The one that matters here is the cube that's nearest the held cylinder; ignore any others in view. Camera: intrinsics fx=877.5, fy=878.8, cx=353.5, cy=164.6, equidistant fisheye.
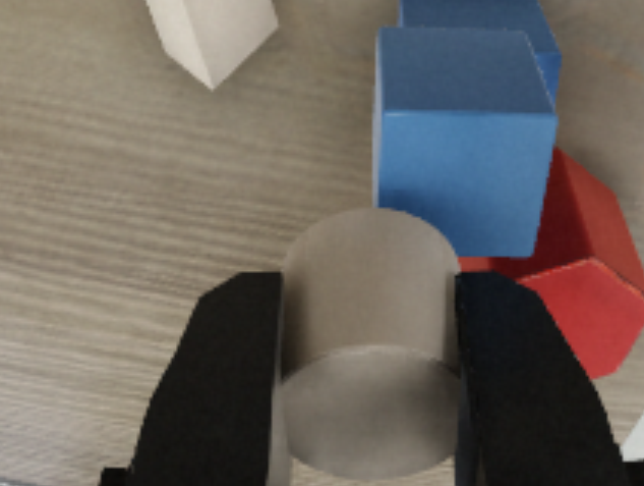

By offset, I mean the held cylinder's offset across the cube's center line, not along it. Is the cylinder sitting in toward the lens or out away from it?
out
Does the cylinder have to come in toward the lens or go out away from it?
in
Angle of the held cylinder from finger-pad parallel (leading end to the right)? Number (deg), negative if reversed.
0
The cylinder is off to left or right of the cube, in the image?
Left
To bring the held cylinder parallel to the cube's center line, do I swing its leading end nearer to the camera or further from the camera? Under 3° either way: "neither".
neither
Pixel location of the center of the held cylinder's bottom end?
[370, 277]
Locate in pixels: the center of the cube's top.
[463, 190]
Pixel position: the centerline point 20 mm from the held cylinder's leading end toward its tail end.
[372, 365]
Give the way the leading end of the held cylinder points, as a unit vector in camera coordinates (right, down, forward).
[0.00, -0.55, 0.84]
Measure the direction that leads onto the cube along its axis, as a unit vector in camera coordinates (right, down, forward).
[0.00, -0.57, 0.82]
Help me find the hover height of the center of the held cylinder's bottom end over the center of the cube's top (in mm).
4
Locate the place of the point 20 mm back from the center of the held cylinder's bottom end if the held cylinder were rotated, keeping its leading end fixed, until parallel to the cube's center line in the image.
[372, 367]
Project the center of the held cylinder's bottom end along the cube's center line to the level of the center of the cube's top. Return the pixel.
[370, 259]
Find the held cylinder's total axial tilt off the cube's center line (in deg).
1
